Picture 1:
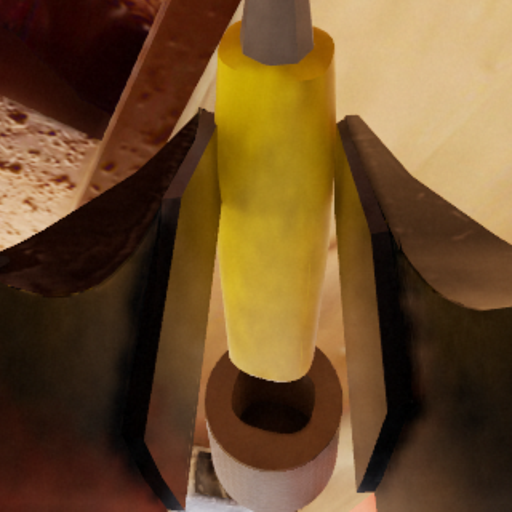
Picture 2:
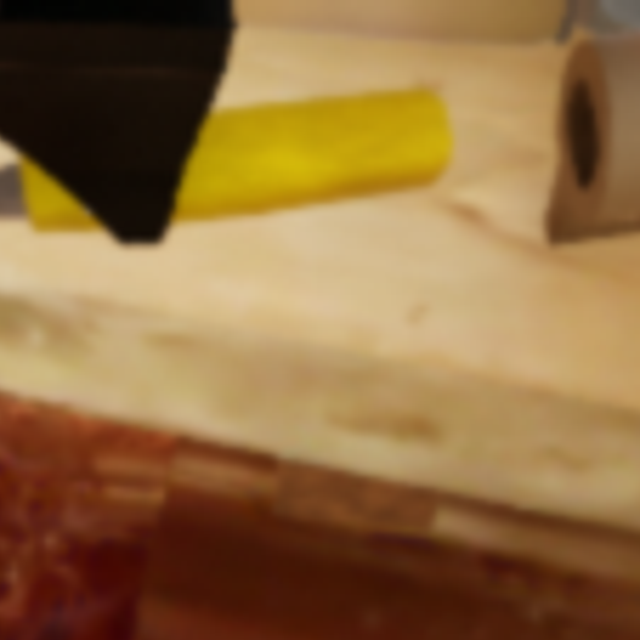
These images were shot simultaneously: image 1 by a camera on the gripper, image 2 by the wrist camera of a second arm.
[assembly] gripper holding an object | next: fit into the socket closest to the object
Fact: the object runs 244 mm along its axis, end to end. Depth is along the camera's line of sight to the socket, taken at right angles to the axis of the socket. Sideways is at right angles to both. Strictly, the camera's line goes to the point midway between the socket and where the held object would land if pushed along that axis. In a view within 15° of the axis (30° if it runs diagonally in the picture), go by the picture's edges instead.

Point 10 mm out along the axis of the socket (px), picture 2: [546, 139]

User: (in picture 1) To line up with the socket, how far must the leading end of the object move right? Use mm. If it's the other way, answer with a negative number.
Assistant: 0.3
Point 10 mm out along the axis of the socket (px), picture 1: [273, 381]
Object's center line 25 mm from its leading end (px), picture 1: [272, 308]
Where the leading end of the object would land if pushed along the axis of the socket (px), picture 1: [273, 416]

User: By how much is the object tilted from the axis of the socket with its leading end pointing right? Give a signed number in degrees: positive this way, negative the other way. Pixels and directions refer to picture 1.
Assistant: -1
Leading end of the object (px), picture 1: [271, 356]

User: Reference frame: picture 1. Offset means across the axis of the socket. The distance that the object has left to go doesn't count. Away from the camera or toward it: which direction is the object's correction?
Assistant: Away from the camera.

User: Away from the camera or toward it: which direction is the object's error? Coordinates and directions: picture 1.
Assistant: Toward the camera.
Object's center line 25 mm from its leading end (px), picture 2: [354, 147]
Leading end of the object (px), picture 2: [447, 135]
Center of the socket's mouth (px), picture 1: [273, 396]
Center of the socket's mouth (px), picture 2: [582, 134]
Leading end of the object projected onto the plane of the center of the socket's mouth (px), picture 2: [587, 114]

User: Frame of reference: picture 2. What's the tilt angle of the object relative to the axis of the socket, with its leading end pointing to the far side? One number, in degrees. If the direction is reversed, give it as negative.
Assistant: -1
